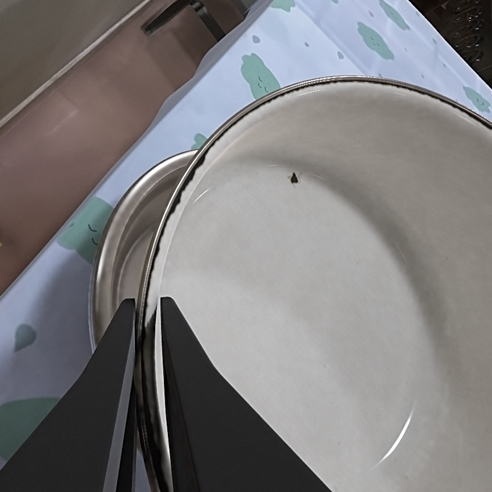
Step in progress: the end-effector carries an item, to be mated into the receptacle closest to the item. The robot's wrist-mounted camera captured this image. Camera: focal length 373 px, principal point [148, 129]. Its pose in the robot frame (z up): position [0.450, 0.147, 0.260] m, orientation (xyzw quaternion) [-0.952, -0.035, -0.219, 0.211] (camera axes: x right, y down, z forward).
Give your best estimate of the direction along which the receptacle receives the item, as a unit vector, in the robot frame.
[0.00, 0.00, -1.00]
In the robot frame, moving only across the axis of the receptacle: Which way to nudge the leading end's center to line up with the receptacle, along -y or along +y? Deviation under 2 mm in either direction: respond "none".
+y
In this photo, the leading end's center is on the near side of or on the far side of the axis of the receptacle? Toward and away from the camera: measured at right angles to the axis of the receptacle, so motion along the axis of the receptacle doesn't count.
Near side
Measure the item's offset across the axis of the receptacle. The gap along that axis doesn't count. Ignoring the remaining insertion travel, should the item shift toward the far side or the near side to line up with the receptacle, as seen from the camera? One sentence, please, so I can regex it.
It should shift toward the far side.
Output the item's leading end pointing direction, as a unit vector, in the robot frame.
[0.26, 0.09, -0.96]
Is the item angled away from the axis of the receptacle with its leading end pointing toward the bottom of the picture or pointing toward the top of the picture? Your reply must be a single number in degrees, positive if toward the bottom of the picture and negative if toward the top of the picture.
-5.6
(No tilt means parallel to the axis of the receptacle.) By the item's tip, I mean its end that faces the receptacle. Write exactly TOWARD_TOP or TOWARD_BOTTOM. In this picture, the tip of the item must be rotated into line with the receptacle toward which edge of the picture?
TOWARD_BOTTOM
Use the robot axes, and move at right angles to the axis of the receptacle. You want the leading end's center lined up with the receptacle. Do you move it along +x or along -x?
+x
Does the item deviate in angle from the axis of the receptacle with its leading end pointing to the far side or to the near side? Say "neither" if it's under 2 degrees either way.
Far side
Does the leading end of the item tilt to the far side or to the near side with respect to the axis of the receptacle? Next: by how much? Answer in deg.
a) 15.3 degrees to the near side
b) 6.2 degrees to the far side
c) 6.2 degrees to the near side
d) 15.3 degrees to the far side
d
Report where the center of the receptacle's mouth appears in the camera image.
[244, 295]
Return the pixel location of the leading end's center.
[292, 311]
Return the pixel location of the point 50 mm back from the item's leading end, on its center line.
[375, 330]
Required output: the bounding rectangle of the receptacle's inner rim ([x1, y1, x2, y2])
[109, 159, 348, 485]
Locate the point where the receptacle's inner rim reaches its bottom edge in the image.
[264, 483]
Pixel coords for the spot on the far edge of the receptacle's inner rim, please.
[344, 294]
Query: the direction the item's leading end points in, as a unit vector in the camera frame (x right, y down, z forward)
[-0.18, 0.33, 0.93]
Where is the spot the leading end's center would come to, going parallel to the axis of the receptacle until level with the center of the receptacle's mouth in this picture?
[226, 310]
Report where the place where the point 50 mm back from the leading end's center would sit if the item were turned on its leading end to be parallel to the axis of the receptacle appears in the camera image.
[403, 312]
